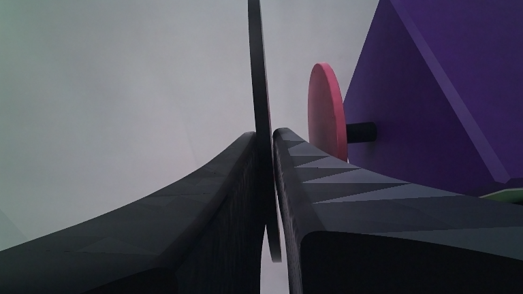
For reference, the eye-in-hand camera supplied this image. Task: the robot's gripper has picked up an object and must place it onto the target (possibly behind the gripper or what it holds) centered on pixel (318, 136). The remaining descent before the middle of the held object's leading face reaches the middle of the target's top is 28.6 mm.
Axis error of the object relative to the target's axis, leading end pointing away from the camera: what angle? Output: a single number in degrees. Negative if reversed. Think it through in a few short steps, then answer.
If it were straight, the object would be seen about 92° from end-on
It's seen about 90° from end-on
Its rear end leans 92 - 90 = 2° toward the camera, so its leading end points away from the camera
Final answer: +2
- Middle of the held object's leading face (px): [271, 130]
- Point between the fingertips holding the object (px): [268, 156]
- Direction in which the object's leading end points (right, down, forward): [0.99, -0.08, -0.06]
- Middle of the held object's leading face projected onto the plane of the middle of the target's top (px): [315, 126]
